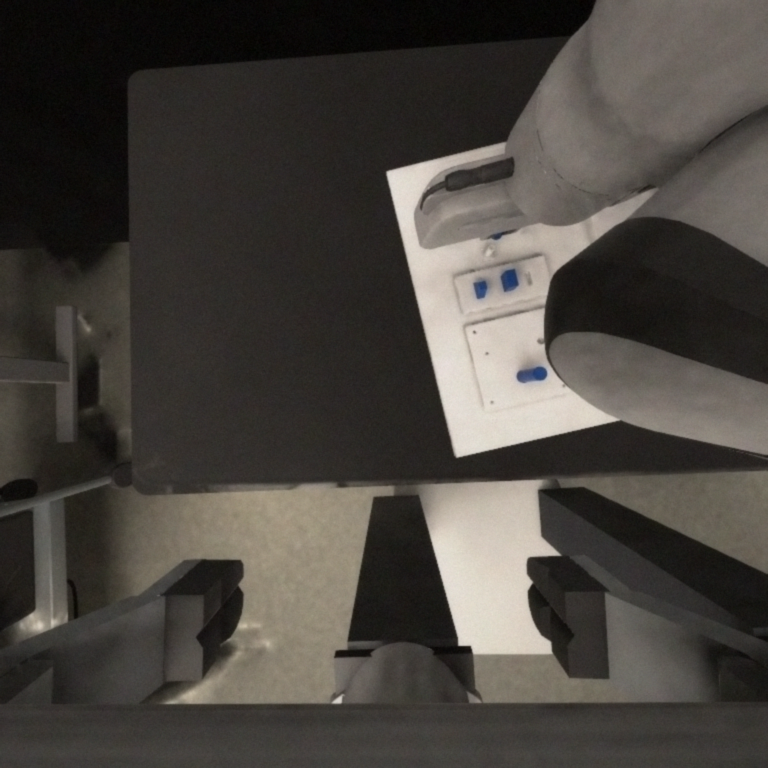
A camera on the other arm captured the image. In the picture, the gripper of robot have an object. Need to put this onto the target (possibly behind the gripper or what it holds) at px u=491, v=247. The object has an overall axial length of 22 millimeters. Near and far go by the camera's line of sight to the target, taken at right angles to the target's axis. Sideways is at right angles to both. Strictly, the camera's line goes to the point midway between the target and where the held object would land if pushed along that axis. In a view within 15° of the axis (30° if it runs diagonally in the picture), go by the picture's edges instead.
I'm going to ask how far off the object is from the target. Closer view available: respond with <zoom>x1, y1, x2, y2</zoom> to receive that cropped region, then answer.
<zoom>450, 180, 550, 280</zoom>
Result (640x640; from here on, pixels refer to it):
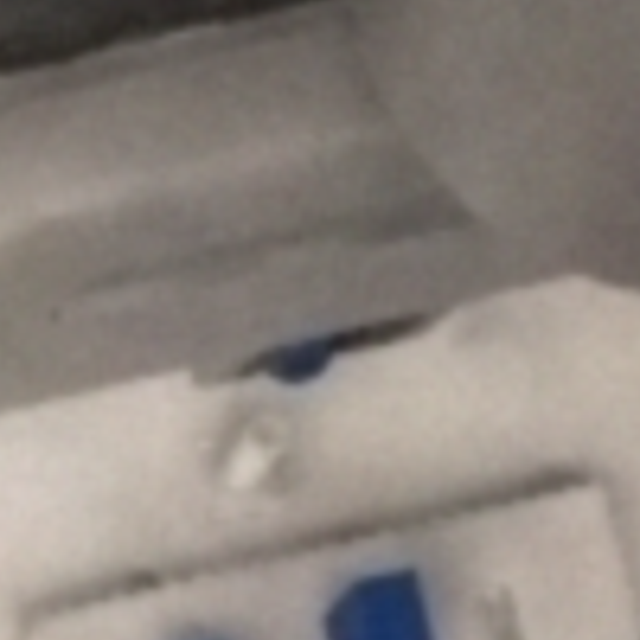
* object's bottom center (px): (292, 352)
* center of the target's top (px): (268, 433)
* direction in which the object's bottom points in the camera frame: [0.06, 0.19, 0.98]
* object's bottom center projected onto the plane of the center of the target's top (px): (251, 415)
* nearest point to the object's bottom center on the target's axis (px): (310, 371)
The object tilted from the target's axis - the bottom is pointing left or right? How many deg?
Unclear from this view: probably between 20 degrees left and 14 degrees right. I'd look again from closer, or from another side.
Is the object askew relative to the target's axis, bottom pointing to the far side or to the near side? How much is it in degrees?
Can't tell exactly from this view: probably between 31 degrees to the near side and 4 degrees to the far side. I'd look again from closer, or from another side.
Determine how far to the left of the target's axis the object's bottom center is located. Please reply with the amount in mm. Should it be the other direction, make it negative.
+4.7
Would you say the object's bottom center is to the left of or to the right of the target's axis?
left
